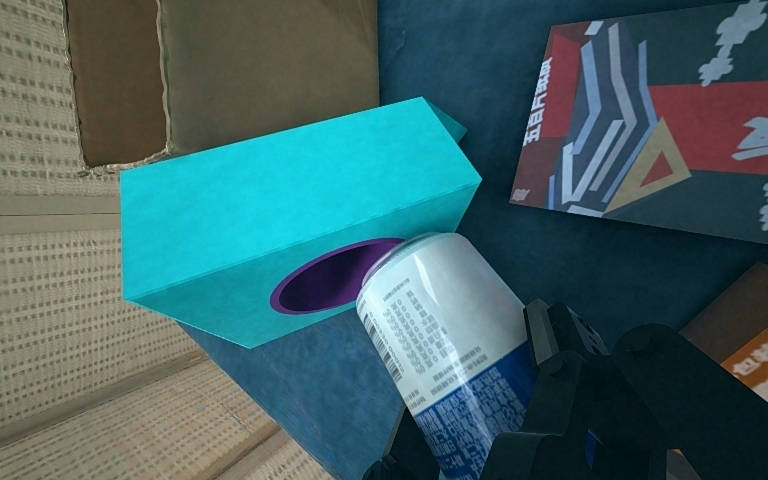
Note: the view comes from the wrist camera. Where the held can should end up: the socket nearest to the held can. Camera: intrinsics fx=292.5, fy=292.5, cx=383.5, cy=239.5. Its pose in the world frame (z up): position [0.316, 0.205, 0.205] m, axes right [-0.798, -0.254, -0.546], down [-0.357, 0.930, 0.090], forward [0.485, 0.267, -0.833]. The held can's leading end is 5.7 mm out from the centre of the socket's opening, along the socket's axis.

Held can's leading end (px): [403, 264]
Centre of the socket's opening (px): [347, 280]
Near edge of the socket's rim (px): [329, 256]
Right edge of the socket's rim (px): [408, 253]
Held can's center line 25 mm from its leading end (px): [432, 305]
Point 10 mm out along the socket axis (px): [354, 298]
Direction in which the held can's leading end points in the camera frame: [-0.50, -0.73, 0.47]
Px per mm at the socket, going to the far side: 0.7
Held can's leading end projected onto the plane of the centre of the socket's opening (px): [399, 254]
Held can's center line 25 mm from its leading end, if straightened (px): [426, 309]
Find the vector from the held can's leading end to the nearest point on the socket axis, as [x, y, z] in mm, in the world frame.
[17.2, 19.8, 14.5]
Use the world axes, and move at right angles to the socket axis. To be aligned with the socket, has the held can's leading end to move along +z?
Yes
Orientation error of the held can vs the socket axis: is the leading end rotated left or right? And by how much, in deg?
7.3° left
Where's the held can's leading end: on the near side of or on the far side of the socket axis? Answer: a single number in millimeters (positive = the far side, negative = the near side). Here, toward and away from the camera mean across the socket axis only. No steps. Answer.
-4
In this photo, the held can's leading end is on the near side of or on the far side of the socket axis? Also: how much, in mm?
4 mm to the near side
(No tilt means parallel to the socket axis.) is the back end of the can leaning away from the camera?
no
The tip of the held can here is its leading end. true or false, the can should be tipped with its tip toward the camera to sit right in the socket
true
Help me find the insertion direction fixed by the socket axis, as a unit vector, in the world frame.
[0.81, -0.55, -0.21]
